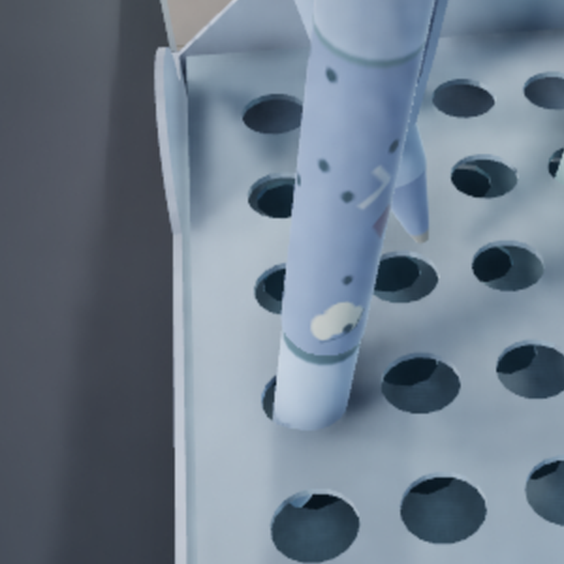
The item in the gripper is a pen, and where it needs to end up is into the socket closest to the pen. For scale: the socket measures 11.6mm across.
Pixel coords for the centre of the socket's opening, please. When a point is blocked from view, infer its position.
(401, 276)

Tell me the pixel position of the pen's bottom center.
(422, 239)

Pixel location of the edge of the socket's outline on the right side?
(439, 275)

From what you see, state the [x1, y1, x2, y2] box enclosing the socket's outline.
[364, 251, 438, 303]

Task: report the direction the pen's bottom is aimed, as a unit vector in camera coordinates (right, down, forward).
[0.22, 0.72, 0.66]

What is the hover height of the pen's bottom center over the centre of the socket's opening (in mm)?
5.8 mm

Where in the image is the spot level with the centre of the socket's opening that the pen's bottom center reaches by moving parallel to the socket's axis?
(422, 266)

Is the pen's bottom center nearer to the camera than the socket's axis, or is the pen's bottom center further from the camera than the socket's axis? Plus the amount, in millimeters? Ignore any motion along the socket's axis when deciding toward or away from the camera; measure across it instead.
Further, 2.3 mm

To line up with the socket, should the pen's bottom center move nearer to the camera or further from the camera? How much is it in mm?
Nearer, 2.3 mm

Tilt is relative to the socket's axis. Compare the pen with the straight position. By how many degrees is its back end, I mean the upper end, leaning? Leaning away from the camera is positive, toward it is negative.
+5°

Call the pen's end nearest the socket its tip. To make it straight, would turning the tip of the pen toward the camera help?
No

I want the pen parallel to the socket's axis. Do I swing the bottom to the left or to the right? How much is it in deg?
Left, 15°

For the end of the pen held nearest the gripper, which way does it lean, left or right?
left
